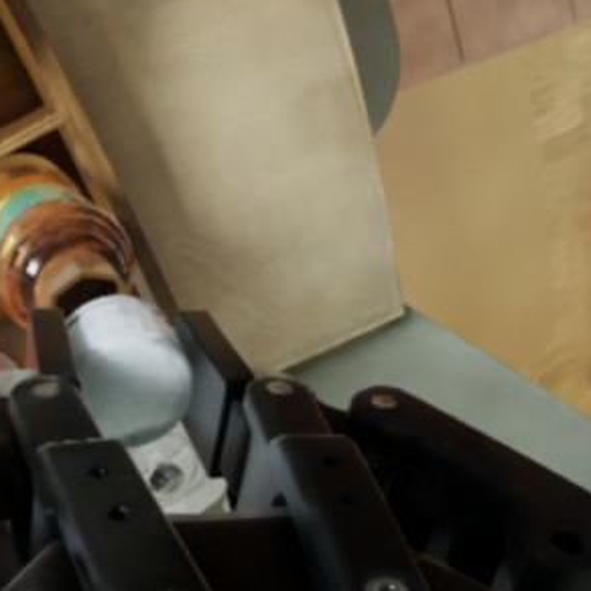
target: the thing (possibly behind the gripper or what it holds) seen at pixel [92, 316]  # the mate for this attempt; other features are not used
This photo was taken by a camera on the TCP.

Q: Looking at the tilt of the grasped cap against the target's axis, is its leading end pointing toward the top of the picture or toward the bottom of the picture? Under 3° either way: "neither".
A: neither

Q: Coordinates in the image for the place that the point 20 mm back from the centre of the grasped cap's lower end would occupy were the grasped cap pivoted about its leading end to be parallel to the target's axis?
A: (136, 392)

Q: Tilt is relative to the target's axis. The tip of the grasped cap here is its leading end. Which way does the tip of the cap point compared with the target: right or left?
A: Right

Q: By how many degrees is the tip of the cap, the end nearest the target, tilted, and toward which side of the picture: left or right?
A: 4° to the right

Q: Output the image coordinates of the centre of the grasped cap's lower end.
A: (114, 355)

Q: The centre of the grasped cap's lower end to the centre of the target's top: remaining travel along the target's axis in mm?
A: 19 mm

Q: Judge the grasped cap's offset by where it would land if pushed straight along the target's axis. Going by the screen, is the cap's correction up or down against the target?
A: The correction is up on the screen.

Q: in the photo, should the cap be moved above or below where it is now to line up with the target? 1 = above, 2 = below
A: 1

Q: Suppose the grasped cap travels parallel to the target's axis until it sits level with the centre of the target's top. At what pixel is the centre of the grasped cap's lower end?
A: (97, 327)

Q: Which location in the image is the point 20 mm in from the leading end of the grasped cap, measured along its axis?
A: (130, 392)
